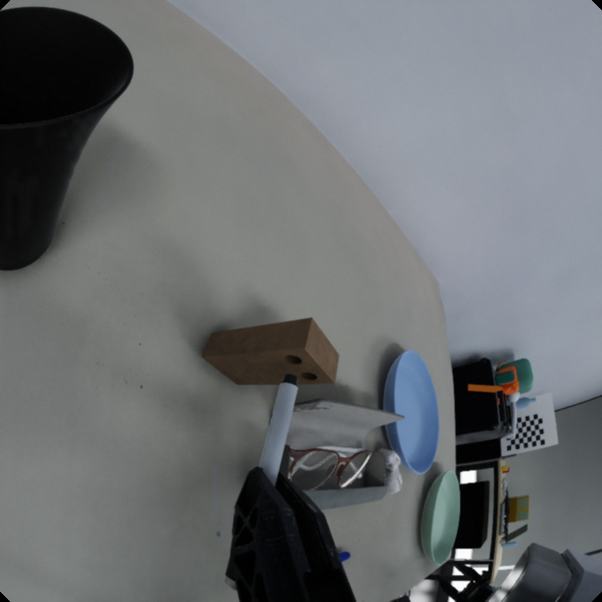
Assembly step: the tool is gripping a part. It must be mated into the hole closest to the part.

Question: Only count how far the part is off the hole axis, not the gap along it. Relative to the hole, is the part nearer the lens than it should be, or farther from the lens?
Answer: Nearer

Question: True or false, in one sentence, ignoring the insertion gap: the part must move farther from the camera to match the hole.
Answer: True, it must move farther from the camera.

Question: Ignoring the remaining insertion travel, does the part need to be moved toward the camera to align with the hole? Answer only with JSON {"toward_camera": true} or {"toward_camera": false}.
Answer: {"toward_camera": false}

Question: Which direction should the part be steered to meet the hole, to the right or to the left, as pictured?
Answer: It should be steered to the left.
